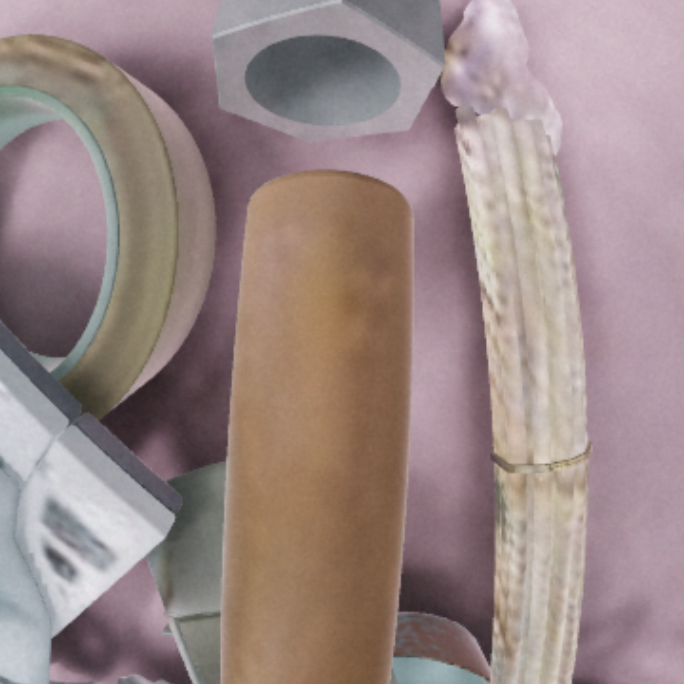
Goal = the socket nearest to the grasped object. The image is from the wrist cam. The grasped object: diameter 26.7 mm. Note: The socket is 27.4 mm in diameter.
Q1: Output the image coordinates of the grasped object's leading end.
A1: (330, 206)

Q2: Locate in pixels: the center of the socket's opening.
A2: (322, 85)

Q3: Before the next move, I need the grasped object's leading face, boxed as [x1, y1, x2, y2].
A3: [249, 164, 412, 237]

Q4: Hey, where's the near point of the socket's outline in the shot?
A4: (324, 35)

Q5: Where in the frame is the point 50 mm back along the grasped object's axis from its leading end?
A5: (314, 524)

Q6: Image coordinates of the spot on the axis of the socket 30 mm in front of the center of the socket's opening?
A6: (310, 240)

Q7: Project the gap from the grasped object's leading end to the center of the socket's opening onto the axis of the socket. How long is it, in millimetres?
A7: 23.0 mm

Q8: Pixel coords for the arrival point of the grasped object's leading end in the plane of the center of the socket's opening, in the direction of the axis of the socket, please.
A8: (337, 93)

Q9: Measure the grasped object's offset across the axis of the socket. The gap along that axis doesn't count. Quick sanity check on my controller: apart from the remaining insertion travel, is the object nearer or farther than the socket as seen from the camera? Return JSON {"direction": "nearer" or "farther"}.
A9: {"direction": "farther"}

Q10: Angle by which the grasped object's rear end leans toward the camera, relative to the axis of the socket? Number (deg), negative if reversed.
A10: 3

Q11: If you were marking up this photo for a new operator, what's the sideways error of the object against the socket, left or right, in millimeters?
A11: Right, 2.8 mm

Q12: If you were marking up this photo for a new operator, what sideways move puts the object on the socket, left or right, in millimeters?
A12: Left, 2.8 mm
